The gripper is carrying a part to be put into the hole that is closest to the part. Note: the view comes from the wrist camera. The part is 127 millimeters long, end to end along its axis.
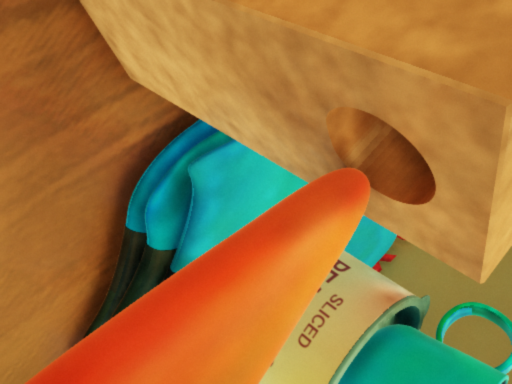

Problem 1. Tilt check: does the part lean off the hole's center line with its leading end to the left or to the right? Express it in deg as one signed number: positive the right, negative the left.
+3
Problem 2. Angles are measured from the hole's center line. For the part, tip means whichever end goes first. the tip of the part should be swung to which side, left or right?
left
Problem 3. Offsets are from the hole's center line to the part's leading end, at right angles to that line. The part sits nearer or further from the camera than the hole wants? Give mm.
Further, 7 mm.
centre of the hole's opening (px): (376, 157)
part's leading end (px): (362, 174)
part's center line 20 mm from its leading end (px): (274, 263)
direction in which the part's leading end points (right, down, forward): [0.71, -0.67, 0.24]
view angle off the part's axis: 66°
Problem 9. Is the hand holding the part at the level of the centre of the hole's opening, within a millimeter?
yes
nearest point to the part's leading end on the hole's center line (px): (376, 158)
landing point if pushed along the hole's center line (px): (362, 174)
